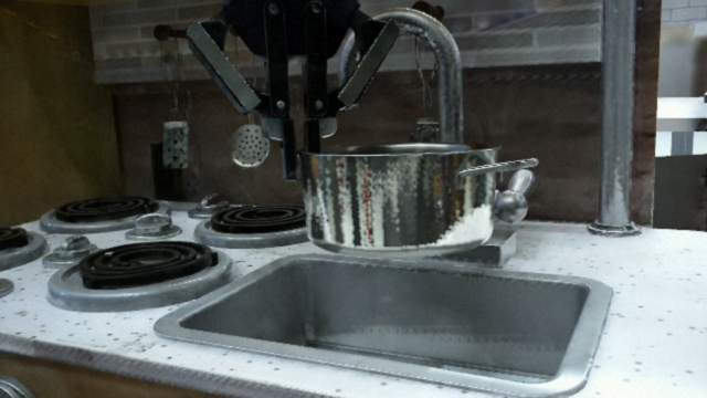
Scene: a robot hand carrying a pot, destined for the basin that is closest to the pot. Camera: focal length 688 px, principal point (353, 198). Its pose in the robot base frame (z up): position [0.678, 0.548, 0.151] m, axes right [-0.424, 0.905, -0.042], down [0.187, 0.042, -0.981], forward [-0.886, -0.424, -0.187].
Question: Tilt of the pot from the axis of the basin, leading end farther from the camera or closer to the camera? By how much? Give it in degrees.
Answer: 4° closer
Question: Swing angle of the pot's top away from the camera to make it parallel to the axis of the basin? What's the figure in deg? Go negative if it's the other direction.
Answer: -4
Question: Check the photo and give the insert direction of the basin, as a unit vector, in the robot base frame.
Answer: [0.00, 0.00, -1.00]
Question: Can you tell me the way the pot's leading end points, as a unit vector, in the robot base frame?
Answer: [0.06, 0.01, -1.00]
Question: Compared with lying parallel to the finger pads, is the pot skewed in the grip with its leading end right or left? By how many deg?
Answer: 1° left
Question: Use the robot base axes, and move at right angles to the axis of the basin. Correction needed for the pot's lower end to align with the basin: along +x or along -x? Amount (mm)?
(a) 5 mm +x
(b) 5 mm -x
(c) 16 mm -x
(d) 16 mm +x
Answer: d
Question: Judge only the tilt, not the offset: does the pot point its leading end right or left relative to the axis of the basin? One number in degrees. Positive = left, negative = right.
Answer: 1
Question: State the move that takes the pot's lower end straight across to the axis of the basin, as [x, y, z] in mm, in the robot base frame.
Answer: [16.4, -0.3, 0.0]
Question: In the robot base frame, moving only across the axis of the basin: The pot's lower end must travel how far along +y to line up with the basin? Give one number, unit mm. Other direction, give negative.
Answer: 0
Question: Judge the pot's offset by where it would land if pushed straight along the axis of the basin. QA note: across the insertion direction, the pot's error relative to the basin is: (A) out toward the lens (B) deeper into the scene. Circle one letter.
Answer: B
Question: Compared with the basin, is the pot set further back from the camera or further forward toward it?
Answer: Further back
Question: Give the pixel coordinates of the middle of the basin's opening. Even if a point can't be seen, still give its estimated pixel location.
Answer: (391, 304)
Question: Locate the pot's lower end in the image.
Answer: (399, 243)
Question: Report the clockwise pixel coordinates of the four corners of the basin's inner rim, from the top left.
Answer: (167, 326), (298, 257), (593, 283), (553, 386)
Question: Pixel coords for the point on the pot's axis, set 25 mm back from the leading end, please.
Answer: (398, 205)
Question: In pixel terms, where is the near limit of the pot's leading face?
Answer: (400, 260)
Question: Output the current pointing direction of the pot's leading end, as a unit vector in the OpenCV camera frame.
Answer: [0.03, 0.99, 0.12]
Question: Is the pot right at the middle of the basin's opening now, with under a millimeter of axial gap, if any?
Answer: no
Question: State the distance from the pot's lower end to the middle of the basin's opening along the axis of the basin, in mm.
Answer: 36
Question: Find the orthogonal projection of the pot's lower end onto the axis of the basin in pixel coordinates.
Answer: (389, 249)
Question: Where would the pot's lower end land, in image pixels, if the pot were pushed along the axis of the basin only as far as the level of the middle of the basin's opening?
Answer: (401, 296)
